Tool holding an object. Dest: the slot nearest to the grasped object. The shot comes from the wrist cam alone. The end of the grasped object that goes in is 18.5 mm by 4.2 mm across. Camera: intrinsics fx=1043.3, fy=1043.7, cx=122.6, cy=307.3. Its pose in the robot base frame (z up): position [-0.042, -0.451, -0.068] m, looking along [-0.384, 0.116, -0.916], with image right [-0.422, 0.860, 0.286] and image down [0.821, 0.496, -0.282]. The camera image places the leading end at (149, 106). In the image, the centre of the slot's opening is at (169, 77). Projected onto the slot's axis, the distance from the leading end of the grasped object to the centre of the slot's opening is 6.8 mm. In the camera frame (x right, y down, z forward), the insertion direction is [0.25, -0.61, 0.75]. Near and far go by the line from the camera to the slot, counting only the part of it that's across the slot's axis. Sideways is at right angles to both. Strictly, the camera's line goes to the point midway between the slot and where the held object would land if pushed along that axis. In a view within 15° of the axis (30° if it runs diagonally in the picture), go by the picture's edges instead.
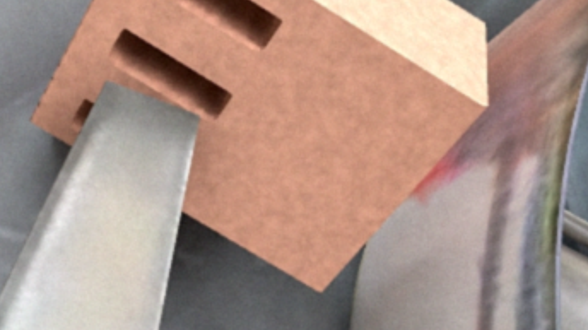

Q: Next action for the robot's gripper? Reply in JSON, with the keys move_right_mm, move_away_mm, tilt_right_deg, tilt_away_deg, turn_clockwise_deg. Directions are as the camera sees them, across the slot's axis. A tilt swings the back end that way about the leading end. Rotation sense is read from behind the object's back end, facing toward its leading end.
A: {"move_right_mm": 0.6, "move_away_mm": -2.7, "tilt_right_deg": -4, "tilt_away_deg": -1, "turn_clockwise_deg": 9}
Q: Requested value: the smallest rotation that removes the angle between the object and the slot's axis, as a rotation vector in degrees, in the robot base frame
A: [2, -1, -4]
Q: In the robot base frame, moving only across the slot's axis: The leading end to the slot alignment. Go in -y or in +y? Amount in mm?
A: +y, 0.4 mm
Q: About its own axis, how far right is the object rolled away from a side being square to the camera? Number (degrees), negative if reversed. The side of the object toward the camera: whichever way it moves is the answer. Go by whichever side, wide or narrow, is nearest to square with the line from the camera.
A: 2
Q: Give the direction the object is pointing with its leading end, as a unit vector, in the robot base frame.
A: [-0.90, -0.07, -0.43]
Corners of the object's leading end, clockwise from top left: (105, 79), (201, 115), (193, 133), (99, 98)
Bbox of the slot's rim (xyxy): [105, 27, 233, 124]
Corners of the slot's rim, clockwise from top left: (123, 27), (233, 94), (212, 124), (105, 60)
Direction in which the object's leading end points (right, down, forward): [0.19, -0.66, 0.73]
